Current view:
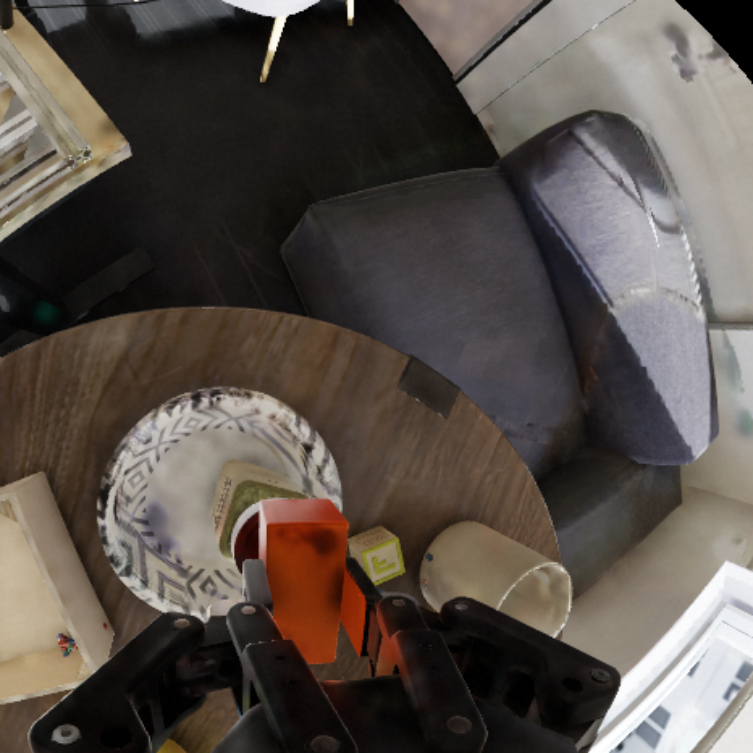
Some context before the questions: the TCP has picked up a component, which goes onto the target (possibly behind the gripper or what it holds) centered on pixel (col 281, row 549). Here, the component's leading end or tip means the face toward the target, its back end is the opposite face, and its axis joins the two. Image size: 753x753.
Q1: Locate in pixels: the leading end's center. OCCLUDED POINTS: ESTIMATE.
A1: x=292, y=566
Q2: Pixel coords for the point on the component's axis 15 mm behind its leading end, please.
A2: x=298, y=582
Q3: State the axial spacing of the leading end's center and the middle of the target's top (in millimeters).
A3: 20.7 mm
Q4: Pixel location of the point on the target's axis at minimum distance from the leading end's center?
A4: x=291, y=566
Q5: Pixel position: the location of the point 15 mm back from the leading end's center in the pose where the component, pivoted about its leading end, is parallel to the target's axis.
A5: x=301, y=580
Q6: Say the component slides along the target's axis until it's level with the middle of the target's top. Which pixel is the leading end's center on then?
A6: x=282, y=549
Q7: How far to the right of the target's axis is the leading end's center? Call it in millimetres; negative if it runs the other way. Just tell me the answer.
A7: 0.7
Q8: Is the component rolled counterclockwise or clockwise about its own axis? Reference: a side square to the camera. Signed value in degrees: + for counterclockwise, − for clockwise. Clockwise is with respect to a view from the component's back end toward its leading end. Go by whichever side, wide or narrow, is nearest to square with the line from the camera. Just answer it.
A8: -19
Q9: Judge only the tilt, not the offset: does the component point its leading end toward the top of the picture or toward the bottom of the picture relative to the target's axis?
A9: up
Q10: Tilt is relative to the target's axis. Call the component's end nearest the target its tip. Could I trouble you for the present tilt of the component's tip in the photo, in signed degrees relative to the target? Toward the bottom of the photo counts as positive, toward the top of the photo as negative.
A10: -3°
